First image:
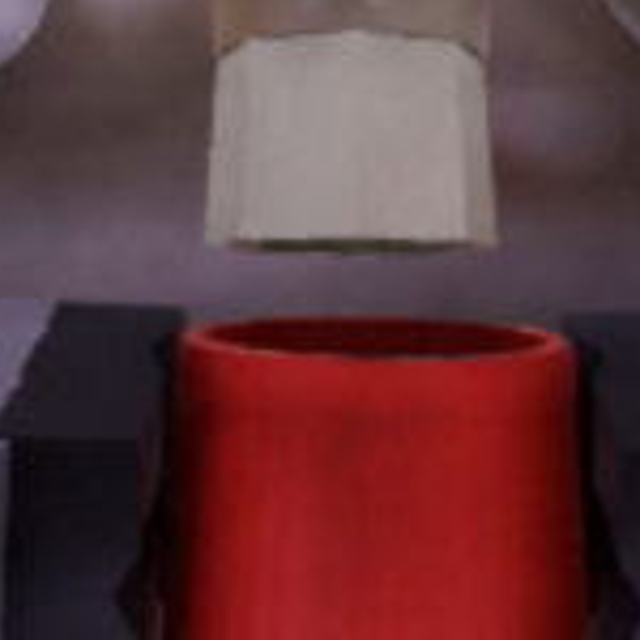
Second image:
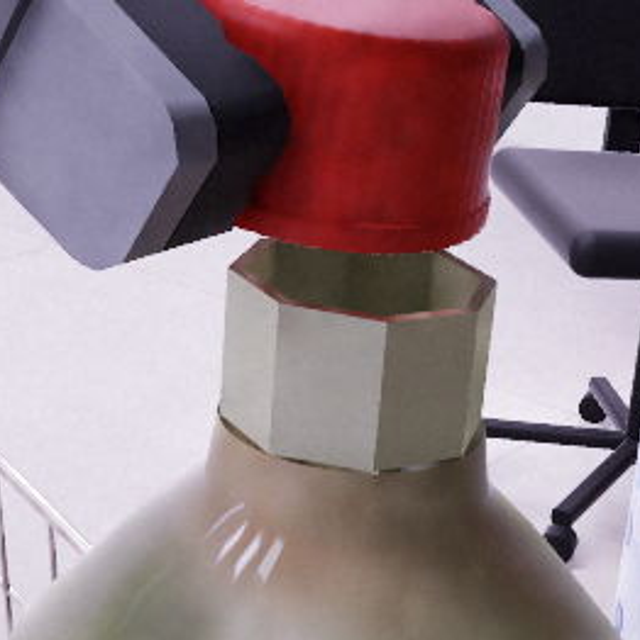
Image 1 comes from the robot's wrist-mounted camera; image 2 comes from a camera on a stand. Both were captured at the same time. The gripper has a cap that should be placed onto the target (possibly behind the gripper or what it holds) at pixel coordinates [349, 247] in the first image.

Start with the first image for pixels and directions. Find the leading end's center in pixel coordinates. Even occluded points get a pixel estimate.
[374, 334]
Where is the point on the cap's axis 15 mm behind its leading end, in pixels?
[375, 601]
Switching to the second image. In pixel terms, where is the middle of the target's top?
[365, 273]
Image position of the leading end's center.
[326, 191]
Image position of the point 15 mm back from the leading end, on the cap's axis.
[348, 37]
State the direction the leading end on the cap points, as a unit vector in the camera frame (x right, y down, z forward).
[-0.22, 0.87, 0.45]
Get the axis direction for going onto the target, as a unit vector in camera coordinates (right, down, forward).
[-0.15, 0.90, 0.41]
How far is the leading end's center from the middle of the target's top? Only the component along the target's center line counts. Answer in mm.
6 mm
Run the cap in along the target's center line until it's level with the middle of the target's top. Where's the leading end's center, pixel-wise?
[322, 252]
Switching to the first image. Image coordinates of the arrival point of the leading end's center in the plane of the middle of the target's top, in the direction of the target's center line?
[373, 241]
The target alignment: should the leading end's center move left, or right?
Left
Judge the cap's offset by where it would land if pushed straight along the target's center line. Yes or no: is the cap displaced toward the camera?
Yes
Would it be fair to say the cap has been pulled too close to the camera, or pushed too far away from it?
pulled
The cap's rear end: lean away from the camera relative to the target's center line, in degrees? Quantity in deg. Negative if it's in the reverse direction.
5
